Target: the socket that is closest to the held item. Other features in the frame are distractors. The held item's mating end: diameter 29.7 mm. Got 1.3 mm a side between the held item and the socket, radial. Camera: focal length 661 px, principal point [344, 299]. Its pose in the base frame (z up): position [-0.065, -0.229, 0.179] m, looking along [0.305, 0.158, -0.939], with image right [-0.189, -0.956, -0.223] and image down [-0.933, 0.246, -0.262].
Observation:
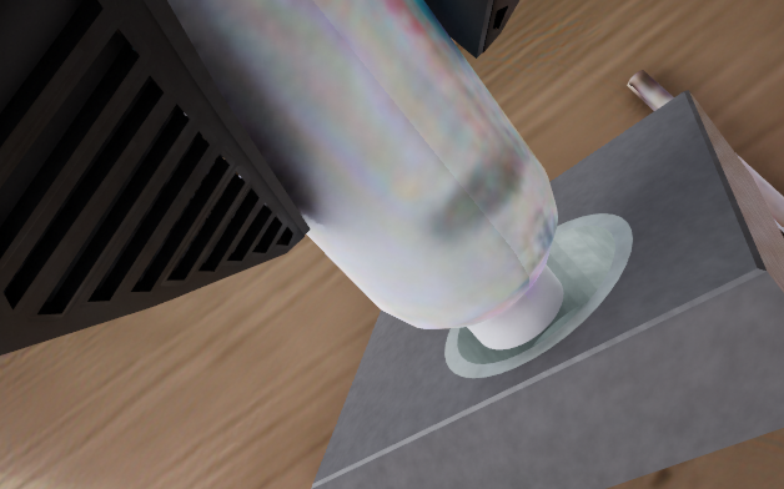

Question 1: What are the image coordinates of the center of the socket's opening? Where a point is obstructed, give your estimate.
[530, 292]

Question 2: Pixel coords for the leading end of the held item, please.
[518, 310]

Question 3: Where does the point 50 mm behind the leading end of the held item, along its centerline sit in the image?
[308, 62]

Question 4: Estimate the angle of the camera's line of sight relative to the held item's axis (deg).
54°

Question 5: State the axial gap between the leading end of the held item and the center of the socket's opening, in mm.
3.5 mm

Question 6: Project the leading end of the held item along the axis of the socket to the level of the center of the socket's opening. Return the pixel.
[532, 325]

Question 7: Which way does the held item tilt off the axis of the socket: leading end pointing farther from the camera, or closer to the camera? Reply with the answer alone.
farther

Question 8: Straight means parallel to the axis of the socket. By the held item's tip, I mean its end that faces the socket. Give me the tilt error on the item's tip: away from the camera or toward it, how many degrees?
Away from the camera, 10°

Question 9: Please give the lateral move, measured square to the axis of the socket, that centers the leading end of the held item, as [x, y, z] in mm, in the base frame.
[7.2, -2.0, -7.1]

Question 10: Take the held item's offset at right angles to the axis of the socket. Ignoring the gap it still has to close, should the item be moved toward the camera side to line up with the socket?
No

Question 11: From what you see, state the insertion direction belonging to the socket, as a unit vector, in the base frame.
[-0.69, -0.45, -0.57]

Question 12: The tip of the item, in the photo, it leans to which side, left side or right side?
left

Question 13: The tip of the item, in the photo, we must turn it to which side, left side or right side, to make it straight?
right

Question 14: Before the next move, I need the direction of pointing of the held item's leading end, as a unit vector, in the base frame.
[-0.59, -0.39, -0.71]
